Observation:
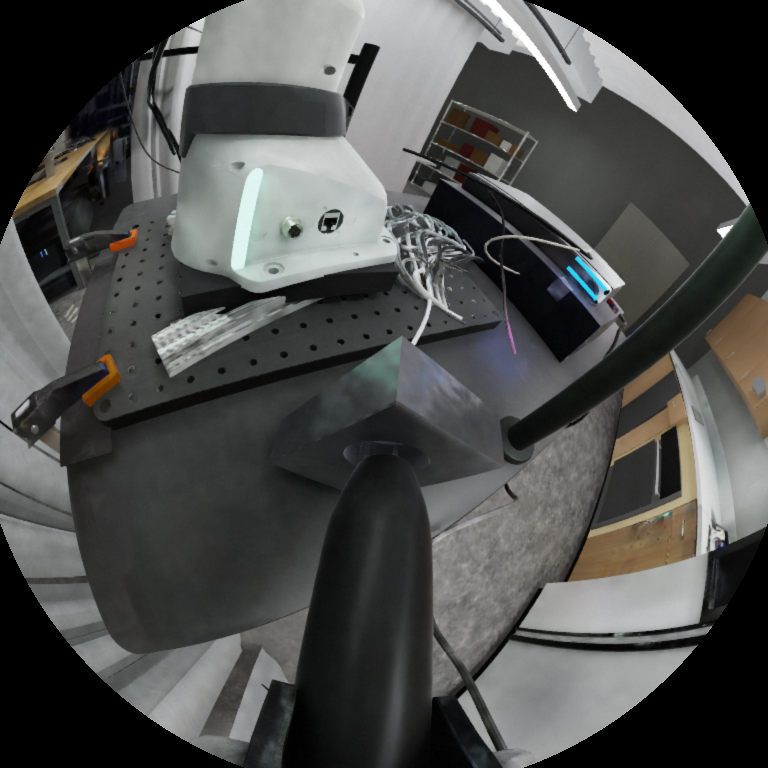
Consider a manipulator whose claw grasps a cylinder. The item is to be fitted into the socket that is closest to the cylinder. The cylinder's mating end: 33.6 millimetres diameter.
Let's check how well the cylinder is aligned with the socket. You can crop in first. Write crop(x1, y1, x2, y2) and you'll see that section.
crop(210, 370, 590, 750)
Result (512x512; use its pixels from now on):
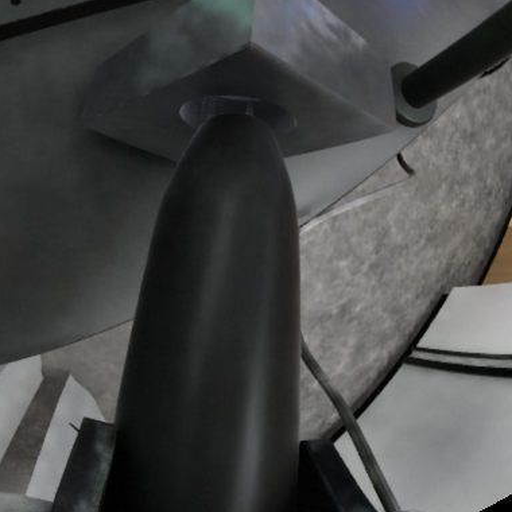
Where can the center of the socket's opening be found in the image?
(237, 120)
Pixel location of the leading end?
(235, 135)
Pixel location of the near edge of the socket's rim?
(240, 96)
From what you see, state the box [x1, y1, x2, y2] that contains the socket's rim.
[179, 95, 296, 139]
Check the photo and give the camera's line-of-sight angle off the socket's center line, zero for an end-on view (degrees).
69
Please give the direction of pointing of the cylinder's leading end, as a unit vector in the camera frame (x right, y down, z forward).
[0.08, -0.54, 0.84]
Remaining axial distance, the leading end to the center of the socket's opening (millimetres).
5.1 mm
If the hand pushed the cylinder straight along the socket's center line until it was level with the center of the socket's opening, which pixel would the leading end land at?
(237, 121)
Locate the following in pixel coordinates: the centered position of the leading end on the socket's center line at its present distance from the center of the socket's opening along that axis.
(236, 134)
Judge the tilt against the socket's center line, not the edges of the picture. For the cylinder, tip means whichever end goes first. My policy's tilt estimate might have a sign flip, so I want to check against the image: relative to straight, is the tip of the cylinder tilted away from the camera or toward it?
The tip is tilted away from the camera.
